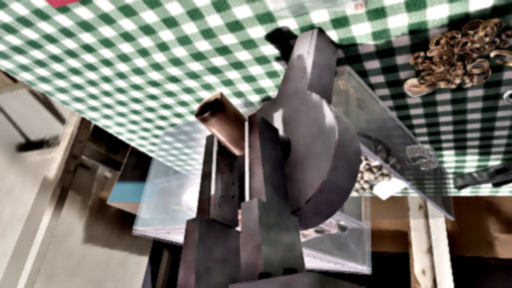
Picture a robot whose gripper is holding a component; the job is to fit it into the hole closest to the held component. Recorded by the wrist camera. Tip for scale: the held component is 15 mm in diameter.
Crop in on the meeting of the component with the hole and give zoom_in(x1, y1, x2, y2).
zoom_in(180, 60, 310, 190)
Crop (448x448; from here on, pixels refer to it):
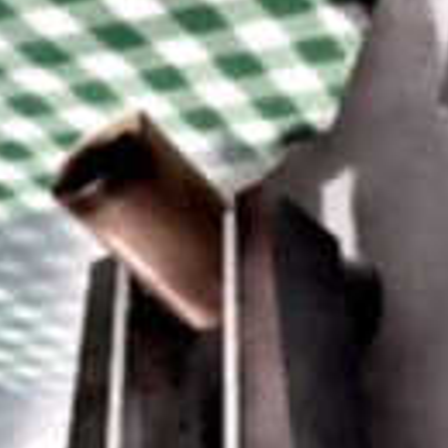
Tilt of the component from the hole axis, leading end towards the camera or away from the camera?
Towards
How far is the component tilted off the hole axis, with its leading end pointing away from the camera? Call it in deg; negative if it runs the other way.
-7
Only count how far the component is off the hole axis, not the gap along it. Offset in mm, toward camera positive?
-6.2 mm
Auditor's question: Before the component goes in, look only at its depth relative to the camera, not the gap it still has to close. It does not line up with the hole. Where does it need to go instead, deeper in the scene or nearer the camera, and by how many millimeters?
Nearer the camera, 6.2 mm
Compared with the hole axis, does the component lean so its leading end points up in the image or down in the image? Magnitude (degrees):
14 degrees down
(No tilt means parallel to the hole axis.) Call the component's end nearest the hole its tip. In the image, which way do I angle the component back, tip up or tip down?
Tip up
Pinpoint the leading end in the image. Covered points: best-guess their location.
[229, 286]
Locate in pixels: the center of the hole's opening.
[328, 316]
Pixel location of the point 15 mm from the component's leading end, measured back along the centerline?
[154, 211]
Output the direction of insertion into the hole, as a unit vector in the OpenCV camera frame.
[0.68, 0.38, 0.63]
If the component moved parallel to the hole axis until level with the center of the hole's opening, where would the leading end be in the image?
[291, 320]
